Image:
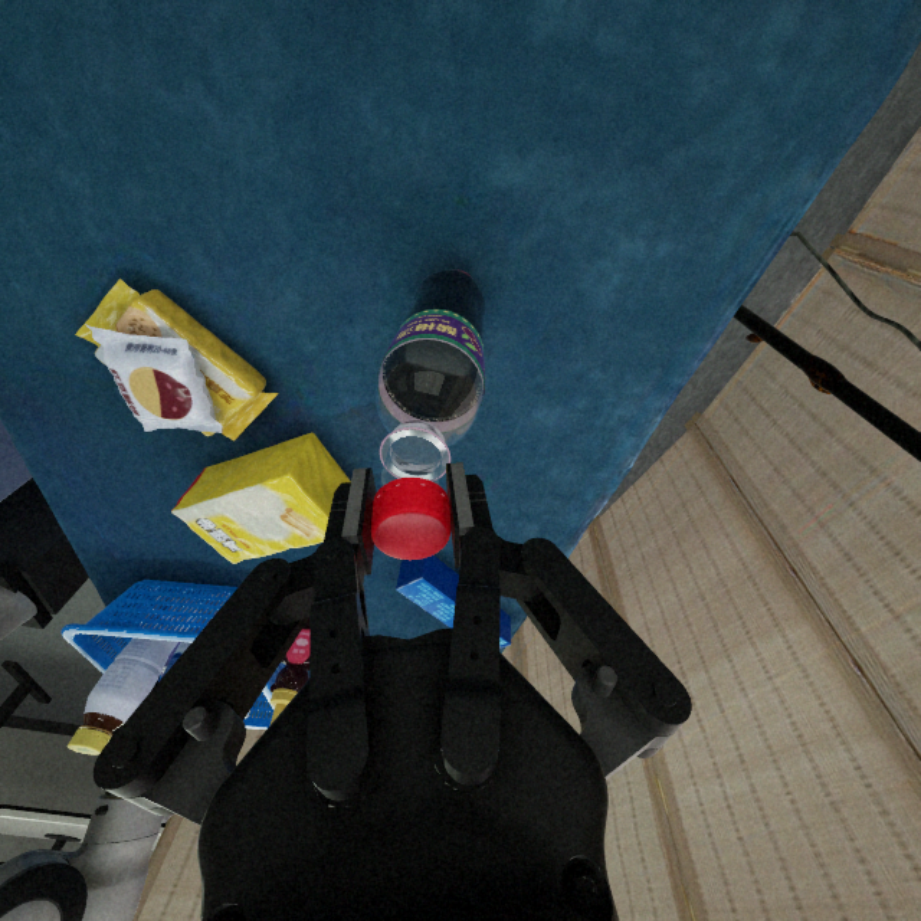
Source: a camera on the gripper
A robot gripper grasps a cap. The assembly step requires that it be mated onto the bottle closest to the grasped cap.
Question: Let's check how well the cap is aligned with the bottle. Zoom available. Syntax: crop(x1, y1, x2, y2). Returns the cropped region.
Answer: crop(320, 400, 470, 550)
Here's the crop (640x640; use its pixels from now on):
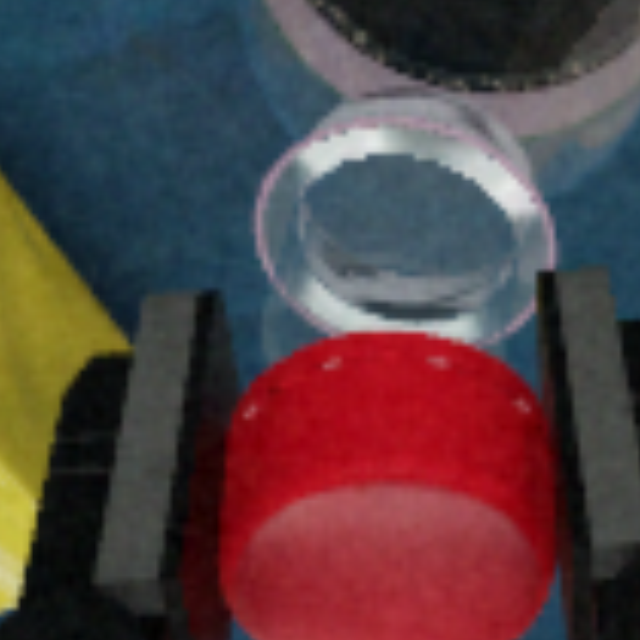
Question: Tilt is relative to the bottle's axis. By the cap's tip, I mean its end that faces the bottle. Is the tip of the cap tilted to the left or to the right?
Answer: The tip is tilted to the left.
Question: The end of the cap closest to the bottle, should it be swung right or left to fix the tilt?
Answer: It should be swung right.
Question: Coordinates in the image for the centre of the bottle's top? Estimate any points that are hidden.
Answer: (381, 347)
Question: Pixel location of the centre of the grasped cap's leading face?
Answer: (390, 449)
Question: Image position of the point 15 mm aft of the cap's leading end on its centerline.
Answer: (389, 570)
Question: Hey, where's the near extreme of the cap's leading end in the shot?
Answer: (416, 329)
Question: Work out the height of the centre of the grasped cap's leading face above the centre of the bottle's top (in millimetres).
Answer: 14.0 mm
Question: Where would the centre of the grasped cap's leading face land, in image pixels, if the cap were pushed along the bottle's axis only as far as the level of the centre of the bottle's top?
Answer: (410, 350)
